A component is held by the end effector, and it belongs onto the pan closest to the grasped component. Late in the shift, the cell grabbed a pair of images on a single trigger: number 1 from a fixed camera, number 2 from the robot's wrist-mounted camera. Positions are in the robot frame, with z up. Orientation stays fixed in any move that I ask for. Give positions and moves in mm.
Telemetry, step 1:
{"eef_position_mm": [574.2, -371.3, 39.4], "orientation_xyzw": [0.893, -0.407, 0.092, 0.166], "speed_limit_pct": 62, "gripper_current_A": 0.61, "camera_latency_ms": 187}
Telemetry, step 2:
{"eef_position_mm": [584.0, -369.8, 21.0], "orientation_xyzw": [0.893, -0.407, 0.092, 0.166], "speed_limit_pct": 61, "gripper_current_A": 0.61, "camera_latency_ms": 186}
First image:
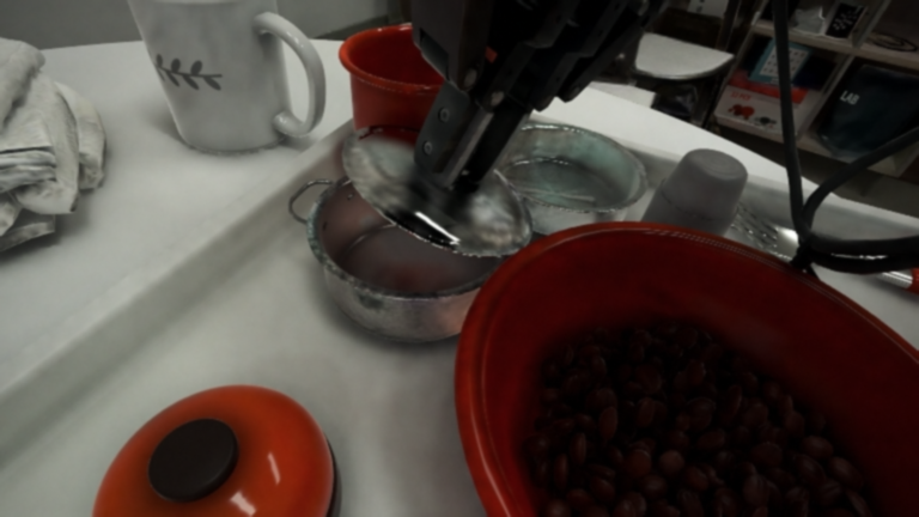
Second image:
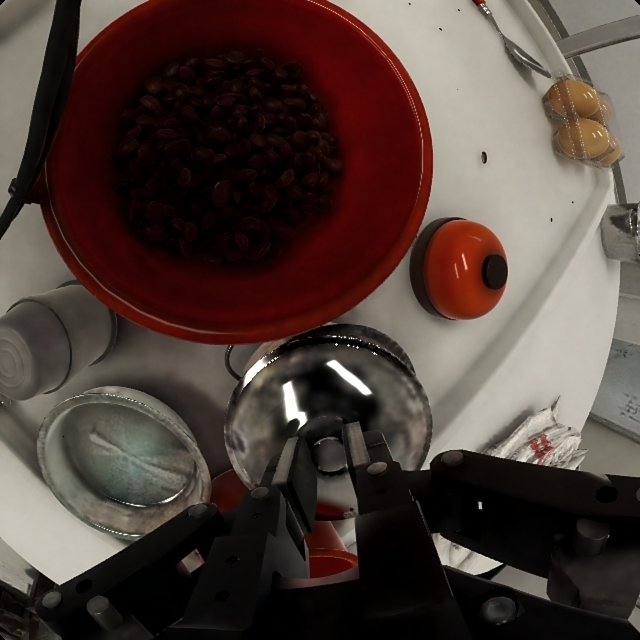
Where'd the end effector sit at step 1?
[574.2, -371.3, 39.4]
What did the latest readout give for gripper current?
0.61 A
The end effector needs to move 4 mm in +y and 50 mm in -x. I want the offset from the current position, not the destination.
[-50.0, 4.0, 0.0]
